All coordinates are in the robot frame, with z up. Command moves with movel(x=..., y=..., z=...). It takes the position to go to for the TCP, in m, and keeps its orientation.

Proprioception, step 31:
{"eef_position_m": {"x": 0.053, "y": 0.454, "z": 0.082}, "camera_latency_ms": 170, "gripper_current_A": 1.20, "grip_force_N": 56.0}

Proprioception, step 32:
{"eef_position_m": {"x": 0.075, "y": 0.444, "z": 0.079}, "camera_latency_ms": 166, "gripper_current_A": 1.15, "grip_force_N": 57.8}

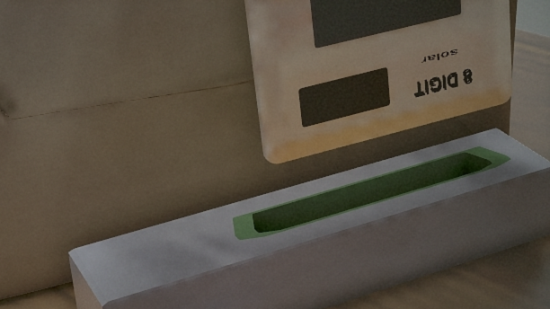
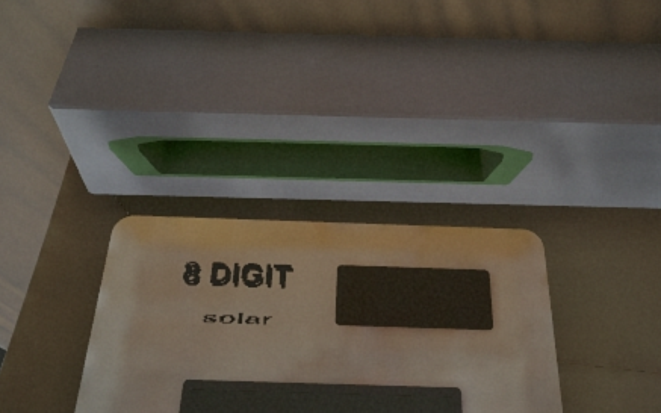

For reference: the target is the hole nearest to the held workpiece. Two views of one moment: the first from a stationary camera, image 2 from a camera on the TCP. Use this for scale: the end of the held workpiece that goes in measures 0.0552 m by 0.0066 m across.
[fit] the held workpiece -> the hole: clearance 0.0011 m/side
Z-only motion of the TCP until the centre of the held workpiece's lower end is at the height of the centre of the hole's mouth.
movel(x=0.075, y=0.444, z=0.060)

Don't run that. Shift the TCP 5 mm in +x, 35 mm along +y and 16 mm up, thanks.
movel(x=0.080, y=0.479, z=0.095)

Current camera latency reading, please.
166 ms

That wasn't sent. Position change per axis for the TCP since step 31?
{"x": 0.022, "y": -0.010, "z": -0.003}
